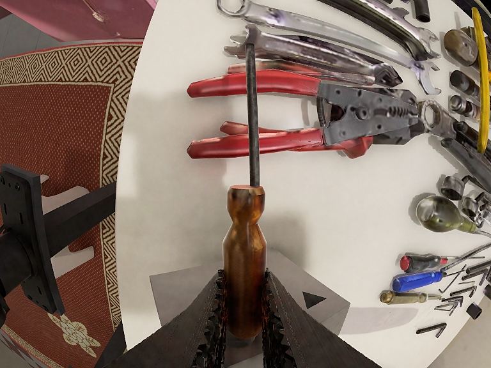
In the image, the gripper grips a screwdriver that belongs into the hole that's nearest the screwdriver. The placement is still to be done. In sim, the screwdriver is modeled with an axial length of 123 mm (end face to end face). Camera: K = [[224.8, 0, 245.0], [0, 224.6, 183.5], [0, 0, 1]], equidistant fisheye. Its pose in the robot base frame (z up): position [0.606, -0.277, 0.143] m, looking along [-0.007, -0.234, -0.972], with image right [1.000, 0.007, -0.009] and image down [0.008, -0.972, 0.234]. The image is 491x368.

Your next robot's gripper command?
Swing the screwdriver's tail end 6.3° closer to the camera, pivoting on its leading end. Move the screwdriver 3.8 mm left. Then push it straight in.

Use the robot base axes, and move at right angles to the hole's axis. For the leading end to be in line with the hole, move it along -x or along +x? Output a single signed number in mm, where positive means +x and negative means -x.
-3.8

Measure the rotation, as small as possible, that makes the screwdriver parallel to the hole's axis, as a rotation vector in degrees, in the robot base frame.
[6, 0, 0]

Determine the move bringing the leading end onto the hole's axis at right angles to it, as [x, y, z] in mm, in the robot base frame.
[-3.8, 0.0, -0.2]

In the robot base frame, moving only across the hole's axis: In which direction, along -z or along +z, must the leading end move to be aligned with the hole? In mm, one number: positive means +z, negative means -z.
-0.2

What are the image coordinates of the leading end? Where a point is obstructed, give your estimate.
[244, 328]

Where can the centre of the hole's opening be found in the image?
[236, 332]

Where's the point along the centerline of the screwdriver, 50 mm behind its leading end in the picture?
[245, 230]

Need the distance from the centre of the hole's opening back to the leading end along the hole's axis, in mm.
3.7 mm

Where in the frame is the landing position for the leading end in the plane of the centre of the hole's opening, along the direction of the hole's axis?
[244, 333]

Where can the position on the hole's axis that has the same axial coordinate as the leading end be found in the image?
[236, 328]

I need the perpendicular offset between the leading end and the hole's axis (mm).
3.8 mm
